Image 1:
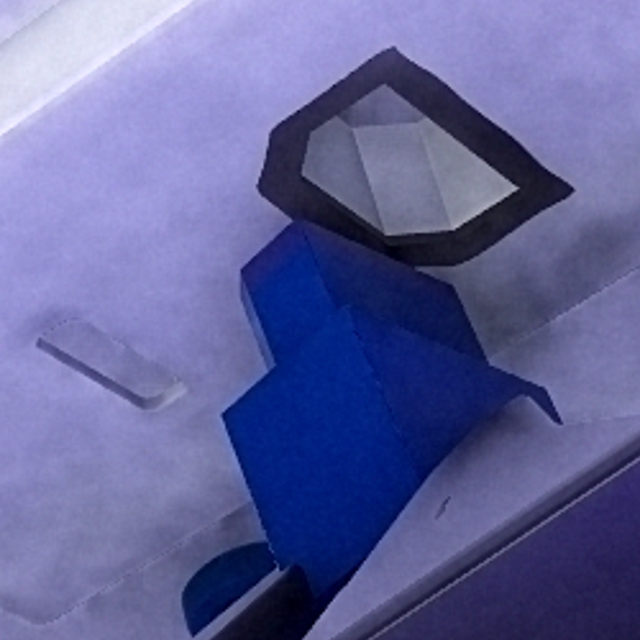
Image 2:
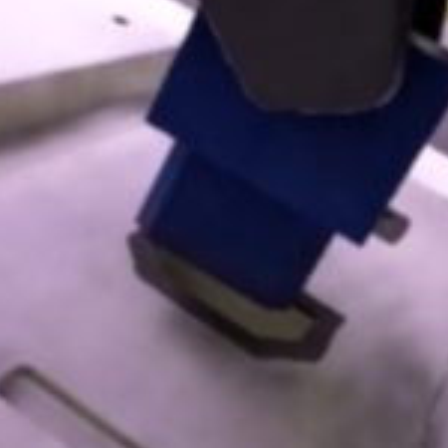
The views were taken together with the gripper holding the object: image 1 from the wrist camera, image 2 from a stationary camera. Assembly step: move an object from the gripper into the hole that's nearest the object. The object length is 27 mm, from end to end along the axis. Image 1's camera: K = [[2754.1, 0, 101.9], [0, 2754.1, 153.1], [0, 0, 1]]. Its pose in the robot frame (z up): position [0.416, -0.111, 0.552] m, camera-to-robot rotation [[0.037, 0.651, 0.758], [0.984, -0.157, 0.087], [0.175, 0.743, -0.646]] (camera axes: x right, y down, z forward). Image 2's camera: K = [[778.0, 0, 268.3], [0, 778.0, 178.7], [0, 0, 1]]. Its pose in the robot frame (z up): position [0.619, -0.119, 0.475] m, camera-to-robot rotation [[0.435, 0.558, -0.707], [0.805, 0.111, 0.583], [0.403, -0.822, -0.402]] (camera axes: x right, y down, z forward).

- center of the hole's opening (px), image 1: (403, 178)
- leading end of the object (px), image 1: (339, 287)
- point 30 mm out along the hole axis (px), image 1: (519, 531)
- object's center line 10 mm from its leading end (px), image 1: (385, 396)
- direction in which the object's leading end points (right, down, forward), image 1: [-0.26, -0.71, 0.66]
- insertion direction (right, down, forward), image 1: [-0.18, -0.74, 0.65]
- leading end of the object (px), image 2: (217, 258)
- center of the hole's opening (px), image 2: (231, 286)
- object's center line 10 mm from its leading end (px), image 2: (265, 170)
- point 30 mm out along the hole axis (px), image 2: (360, 29)
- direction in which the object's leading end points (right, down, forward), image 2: [-0.46, 0.83, 0.33]
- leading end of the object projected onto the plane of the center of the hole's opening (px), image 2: (193, 307)
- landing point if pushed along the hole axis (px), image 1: (319, 221)

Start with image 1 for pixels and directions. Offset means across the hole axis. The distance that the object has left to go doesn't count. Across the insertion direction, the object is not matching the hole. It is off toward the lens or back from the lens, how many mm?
Back from the lens, 1.9 mm.

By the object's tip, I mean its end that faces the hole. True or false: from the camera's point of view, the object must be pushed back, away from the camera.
False

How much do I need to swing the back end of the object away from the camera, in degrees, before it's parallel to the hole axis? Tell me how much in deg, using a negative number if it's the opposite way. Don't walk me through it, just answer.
+1

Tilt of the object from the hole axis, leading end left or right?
left

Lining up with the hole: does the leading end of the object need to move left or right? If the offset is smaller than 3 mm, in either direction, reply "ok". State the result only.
right
